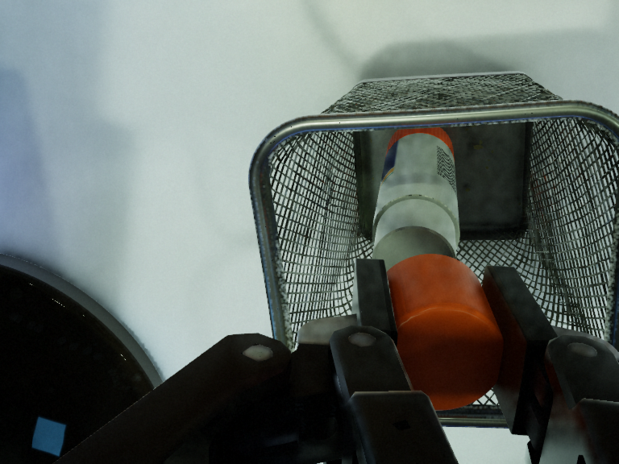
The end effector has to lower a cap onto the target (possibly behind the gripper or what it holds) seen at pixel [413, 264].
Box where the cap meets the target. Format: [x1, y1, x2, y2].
[310, 130, 580, 400]
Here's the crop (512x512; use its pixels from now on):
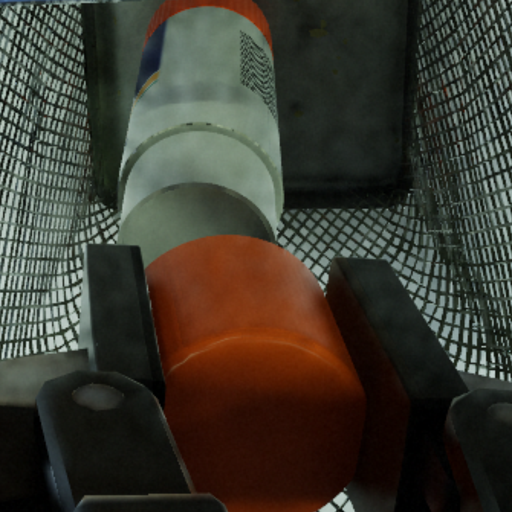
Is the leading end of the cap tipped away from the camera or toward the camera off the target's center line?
Away
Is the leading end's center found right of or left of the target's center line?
Right
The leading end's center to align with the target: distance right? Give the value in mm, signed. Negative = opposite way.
-4.0
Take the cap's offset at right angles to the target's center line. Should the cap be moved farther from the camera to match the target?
Yes
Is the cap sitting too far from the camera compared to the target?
No
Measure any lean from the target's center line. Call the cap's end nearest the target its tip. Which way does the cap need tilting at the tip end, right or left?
Right
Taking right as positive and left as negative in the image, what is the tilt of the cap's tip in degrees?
-8°
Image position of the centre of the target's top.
[196, 254]
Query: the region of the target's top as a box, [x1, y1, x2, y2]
[116, 183, 276, 322]
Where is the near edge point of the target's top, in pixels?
[198, 181]
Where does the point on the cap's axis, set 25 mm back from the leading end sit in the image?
[251, 436]
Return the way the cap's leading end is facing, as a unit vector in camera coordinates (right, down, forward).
[0.03, -0.39, 0.92]
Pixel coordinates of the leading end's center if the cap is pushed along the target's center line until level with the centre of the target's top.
[224, 237]
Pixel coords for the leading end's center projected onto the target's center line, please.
[190, 347]
